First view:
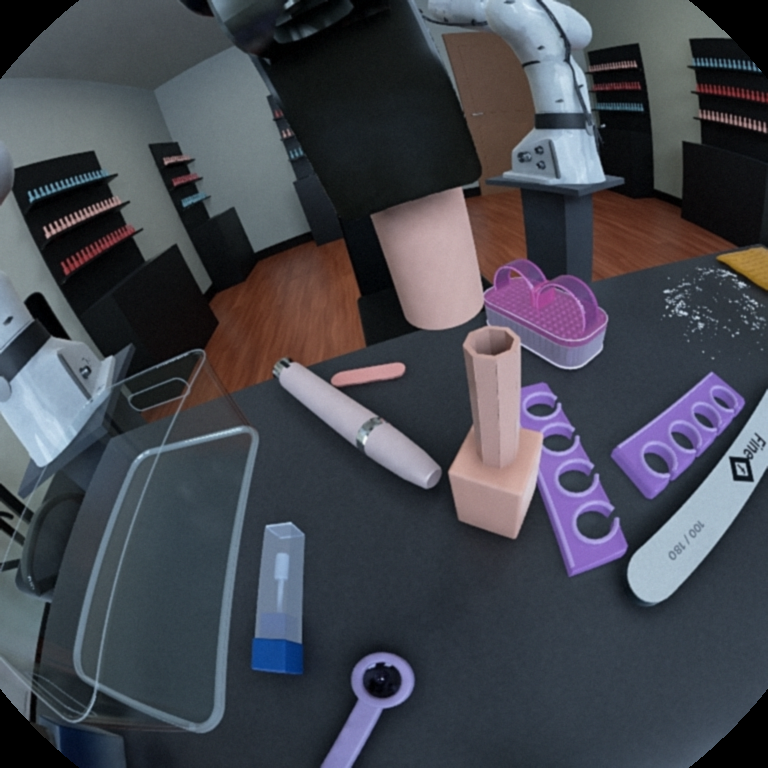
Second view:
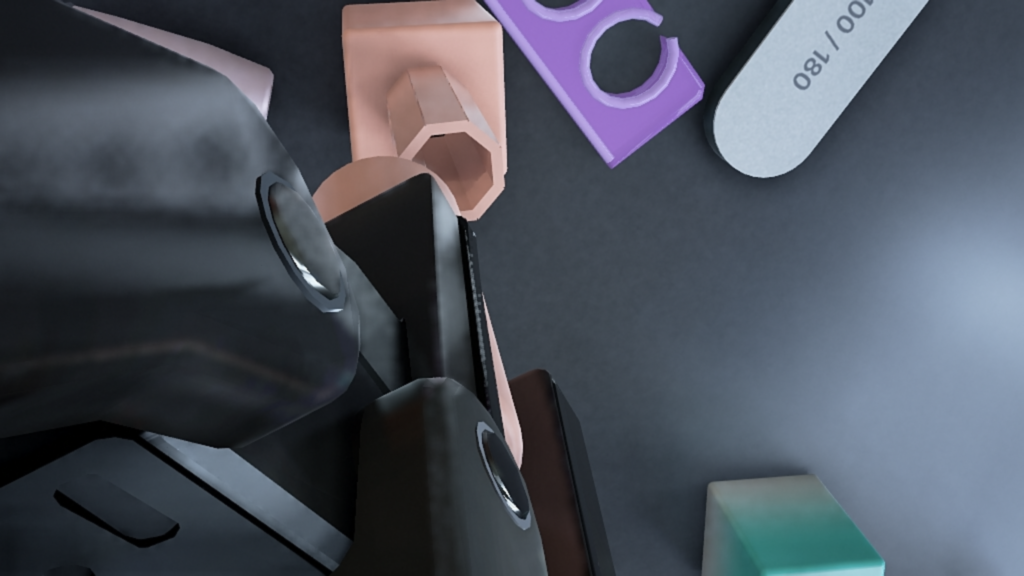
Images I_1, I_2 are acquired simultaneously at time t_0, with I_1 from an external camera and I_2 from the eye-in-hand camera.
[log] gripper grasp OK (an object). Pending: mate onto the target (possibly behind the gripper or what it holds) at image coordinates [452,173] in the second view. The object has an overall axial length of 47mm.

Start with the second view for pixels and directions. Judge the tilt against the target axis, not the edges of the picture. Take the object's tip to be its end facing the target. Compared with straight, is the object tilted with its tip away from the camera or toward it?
It's tilted with its tip toward the camera.

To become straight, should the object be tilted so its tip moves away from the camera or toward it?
It should be tilted so its tip moves away from the camera.

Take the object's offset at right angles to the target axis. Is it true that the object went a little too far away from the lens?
Yes

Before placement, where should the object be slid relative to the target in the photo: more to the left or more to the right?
It should be slid more to the right.
